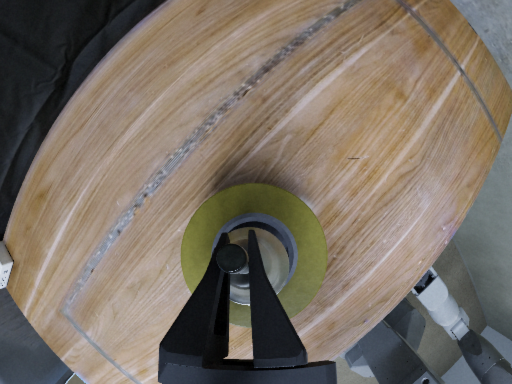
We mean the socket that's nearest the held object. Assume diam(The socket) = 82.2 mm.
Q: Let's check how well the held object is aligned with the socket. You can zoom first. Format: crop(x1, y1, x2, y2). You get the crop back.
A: crop(170, 194, 360, 384)
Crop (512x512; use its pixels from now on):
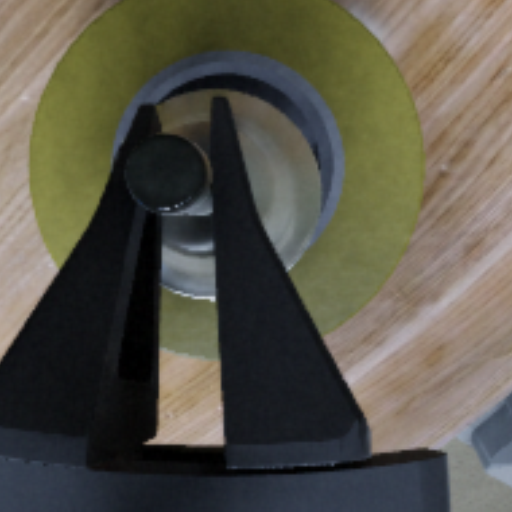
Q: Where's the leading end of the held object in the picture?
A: (213, 194)
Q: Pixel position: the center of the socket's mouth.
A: (228, 164)
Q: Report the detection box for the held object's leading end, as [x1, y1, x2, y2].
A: [109, 89, 321, 298]
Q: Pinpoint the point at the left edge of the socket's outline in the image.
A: (122, 163)
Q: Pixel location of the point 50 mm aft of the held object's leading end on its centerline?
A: (201, 189)
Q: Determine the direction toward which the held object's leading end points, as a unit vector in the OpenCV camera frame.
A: [0.04, 0.34, 0.94]
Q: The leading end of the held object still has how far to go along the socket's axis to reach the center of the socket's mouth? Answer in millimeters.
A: Unclear when looking along the axis: about 0 to 19 mm. A look from the side would settle it.
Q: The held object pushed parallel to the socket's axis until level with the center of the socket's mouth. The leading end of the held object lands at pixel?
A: (213, 193)
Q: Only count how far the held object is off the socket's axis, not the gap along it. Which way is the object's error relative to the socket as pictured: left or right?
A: Left
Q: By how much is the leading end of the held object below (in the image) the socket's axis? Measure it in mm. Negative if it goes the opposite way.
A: 11.0
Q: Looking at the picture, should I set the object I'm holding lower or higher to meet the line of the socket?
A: higher
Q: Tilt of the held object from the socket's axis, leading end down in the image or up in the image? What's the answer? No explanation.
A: Down
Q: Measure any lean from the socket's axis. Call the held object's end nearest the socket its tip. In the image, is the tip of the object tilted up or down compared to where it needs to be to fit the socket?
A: down
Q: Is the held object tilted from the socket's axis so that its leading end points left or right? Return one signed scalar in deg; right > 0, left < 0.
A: 4
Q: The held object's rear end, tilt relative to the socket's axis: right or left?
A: Left
